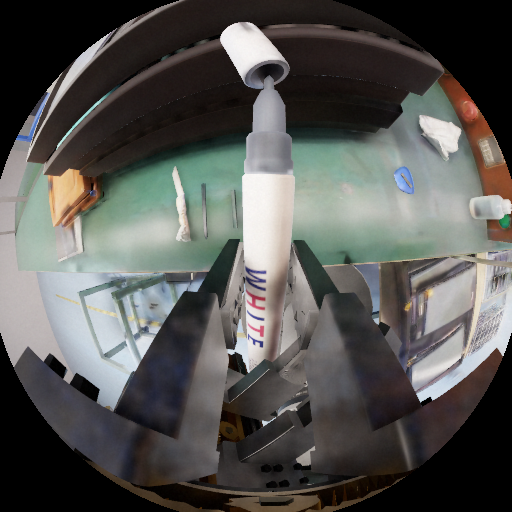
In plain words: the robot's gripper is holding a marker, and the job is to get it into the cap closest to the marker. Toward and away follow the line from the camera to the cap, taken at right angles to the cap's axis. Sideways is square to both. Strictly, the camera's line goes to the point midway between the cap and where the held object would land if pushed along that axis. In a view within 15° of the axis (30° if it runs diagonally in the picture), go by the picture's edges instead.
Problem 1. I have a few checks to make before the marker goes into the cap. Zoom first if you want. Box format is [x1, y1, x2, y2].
[250, 40, 370, 160]
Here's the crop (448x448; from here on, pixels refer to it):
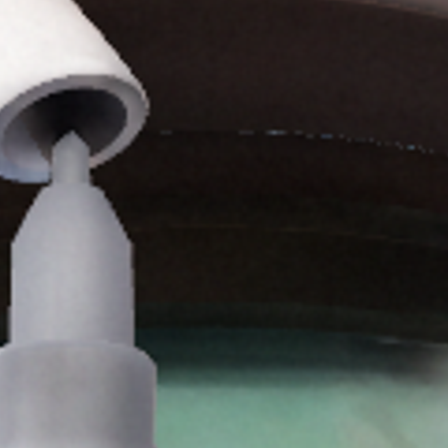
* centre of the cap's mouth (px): [65, 130]
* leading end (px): [71, 133]
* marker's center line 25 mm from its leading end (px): [71, 394]
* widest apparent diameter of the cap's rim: 131 px
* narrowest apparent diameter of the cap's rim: 75 px
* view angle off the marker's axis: 61°

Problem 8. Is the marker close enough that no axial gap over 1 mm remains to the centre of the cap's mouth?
yes
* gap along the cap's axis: 0.3 mm
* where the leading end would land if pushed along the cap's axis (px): [69, 131]

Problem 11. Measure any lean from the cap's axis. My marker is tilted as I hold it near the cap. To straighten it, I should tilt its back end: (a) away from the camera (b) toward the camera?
b

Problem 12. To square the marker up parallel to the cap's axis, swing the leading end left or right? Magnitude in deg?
left, 24°

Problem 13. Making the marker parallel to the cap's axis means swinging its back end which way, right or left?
right
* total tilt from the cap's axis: 25°
